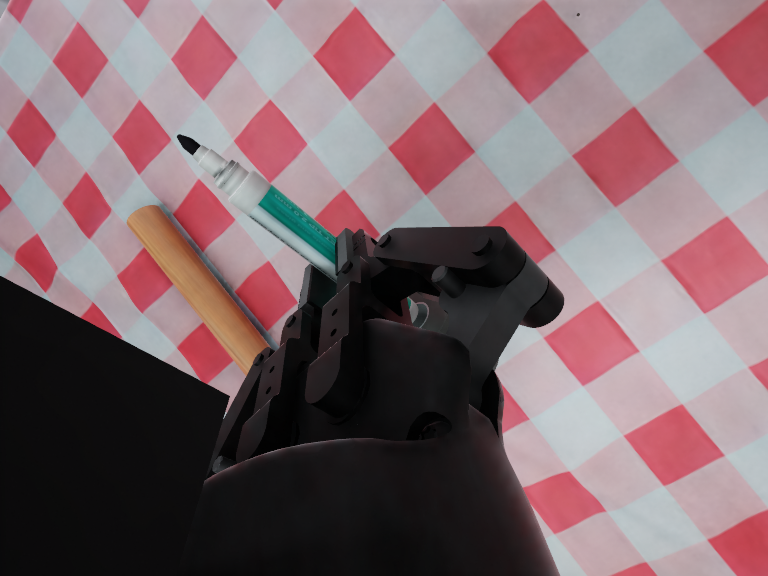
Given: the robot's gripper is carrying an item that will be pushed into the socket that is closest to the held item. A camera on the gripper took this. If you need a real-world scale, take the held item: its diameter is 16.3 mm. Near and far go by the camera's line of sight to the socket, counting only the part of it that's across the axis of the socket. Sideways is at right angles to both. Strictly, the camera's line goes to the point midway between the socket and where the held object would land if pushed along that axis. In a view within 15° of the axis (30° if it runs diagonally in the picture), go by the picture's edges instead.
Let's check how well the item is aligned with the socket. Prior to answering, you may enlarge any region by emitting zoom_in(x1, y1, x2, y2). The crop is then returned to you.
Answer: zoom_in(360, 270, 460, 370)
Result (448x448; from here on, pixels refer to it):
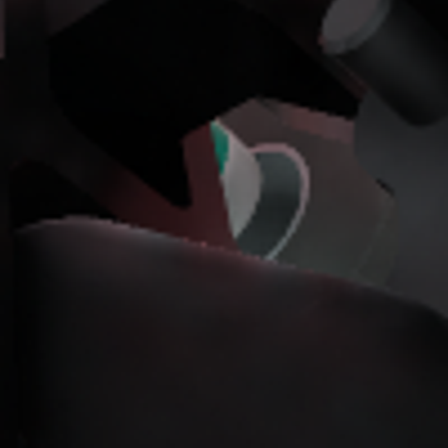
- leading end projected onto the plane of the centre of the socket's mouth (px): [225, 219]
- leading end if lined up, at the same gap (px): [232, 207]
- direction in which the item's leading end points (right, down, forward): [0.70, 0.56, 0.45]
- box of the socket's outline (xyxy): [182, 151, 302, 282]
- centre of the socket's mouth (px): [241, 215]
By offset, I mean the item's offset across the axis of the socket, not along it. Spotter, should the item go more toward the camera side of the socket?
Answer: Yes
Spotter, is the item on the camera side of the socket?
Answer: No
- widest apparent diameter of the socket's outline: 153 px
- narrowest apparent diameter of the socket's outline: 91 px
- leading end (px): [216, 212]
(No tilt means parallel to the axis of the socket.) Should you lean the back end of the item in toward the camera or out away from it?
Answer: toward
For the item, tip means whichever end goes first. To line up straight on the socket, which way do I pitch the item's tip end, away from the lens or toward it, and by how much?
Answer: Away from the lens, 4°
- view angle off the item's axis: 58°
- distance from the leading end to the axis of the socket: 2.4 mm
